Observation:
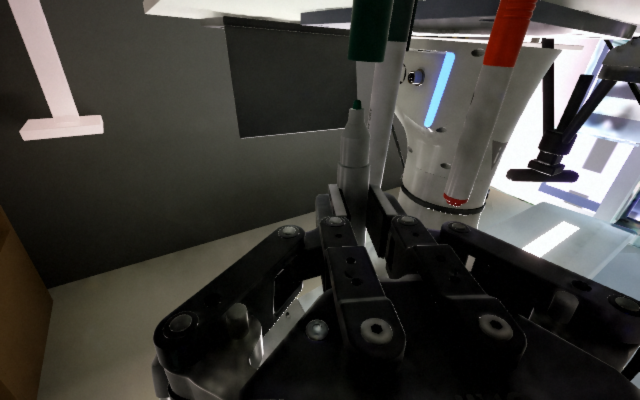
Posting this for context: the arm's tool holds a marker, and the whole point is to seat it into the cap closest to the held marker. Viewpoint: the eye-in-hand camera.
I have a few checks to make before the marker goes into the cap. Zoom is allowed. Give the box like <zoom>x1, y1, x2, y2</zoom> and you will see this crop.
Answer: <zoom>280, 40, 400, 160</zoom>
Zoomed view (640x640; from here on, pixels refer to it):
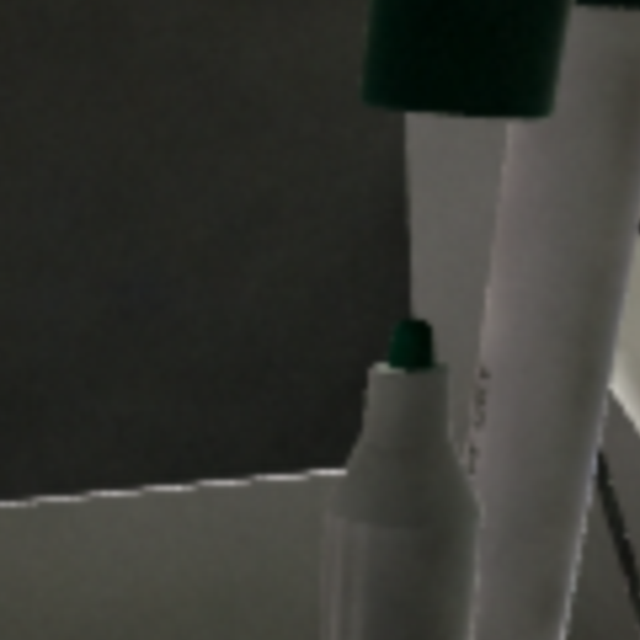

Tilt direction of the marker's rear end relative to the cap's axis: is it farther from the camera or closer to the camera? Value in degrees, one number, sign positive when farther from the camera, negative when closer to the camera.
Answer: -1

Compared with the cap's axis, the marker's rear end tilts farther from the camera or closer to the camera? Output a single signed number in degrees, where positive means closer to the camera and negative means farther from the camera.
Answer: 1

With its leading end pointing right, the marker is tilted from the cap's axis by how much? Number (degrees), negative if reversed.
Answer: -3

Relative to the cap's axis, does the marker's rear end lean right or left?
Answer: right
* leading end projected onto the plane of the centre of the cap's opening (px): (436, 110)
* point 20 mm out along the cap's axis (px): (426, 361)
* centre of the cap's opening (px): (455, 109)
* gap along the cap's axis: 16.0 mm
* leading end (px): (413, 318)
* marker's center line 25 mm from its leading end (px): (399, 601)

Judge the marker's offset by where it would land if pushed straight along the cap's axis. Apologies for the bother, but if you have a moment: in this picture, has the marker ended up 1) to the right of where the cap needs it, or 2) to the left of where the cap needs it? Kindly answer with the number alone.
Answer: 2

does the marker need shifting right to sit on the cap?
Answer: yes
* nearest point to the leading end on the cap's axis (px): (432, 313)
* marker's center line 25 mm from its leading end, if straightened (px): (383, 599)
